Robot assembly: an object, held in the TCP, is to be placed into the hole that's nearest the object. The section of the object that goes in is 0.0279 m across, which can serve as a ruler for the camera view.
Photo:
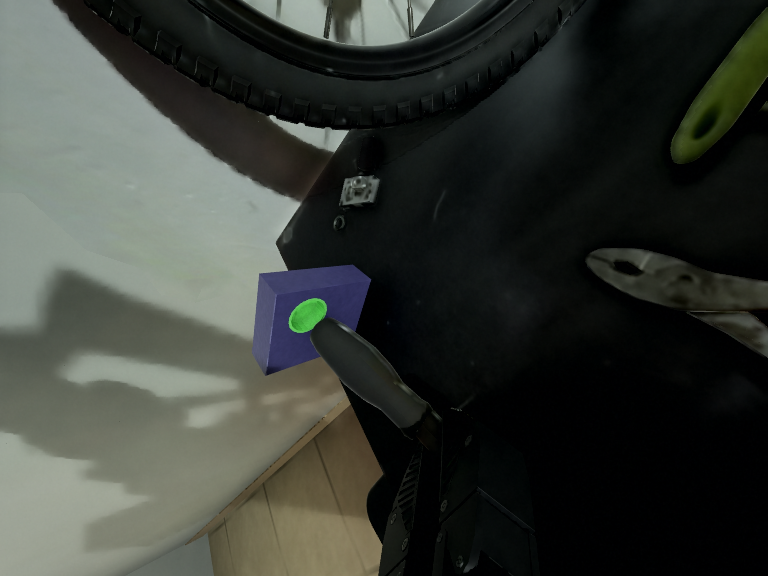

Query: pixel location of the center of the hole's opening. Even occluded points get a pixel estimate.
[308, 315]
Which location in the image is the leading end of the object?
[319, 326]
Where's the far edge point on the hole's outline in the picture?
[316, 324]
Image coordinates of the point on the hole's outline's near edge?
[300, 306]
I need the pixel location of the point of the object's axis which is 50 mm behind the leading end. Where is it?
[361, 368]
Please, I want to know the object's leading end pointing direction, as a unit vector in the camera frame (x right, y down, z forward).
[-0.71, -0.55, 0.44]
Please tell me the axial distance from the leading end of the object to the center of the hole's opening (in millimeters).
6.9 mm
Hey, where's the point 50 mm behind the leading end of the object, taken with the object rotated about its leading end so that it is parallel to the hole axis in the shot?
[356, 368]
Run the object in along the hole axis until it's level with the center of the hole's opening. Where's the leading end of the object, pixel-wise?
[315, 321]
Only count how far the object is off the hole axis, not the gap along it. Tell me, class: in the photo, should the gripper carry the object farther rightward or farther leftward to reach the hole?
It should carry it farther leftward.
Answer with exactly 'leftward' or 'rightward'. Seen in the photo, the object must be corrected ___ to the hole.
leftward
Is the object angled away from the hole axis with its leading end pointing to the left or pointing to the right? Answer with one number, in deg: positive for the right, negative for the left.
-3
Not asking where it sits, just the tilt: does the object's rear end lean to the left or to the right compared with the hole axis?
Right
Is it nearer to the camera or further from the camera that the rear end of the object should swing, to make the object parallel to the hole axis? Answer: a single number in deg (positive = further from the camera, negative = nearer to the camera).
-7
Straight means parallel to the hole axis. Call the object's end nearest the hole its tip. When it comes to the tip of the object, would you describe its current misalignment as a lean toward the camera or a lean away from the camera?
Toward
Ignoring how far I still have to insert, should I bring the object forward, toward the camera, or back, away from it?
I should bring it forward.
